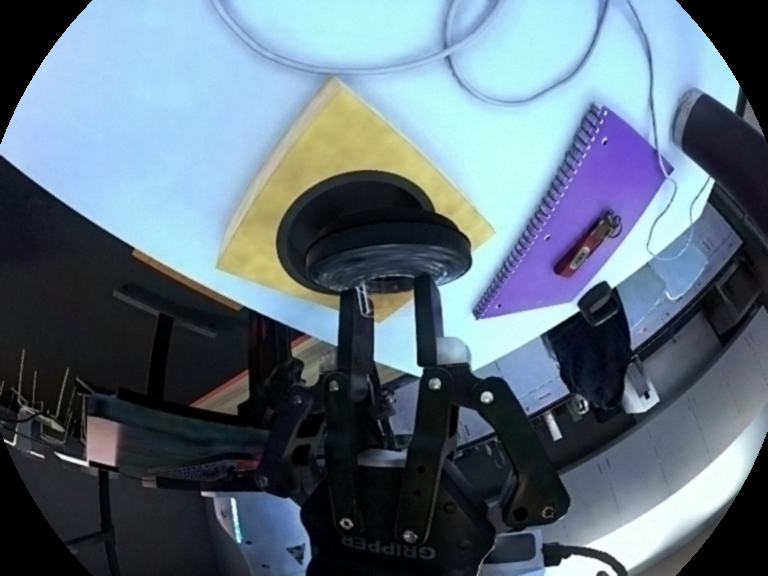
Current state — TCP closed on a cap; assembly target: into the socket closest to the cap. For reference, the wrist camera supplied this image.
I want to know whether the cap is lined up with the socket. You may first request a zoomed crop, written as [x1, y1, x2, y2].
[170, 40, 530, 400]
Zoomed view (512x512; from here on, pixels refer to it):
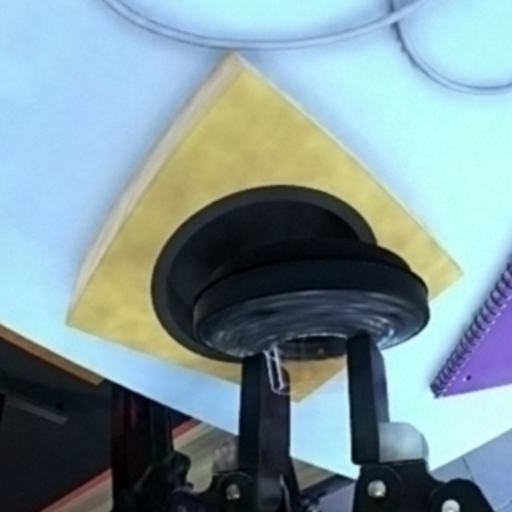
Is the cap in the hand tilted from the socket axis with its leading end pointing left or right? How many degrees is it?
14 degrees right
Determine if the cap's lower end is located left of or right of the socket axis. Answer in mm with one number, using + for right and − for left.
13.6
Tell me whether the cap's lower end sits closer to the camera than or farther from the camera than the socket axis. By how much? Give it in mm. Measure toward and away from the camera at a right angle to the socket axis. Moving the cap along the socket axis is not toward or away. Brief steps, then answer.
Leading end at (309, 290), socket at (269, 290)
Gap along the axis ≈ 15.8 mm
Pushed straight in, it lands at (298, 262)
Its miss has a component of 17.4 px closer to the camera
Scale that way ≈ 1.97 px/mm
Offset = 17.4 / 1.97 = 8.8 mm
Answer: 8.8 mm closer
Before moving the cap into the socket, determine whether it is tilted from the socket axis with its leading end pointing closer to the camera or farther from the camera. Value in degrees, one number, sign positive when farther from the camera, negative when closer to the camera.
-21
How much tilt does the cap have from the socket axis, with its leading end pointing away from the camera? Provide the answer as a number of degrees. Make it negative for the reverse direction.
-21
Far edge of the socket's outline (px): (292, 349)
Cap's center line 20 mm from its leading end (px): (313, 347)
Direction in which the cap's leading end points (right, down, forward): [-0.06, -0.97, 0.25]
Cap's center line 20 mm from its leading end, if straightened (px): (326, 334)
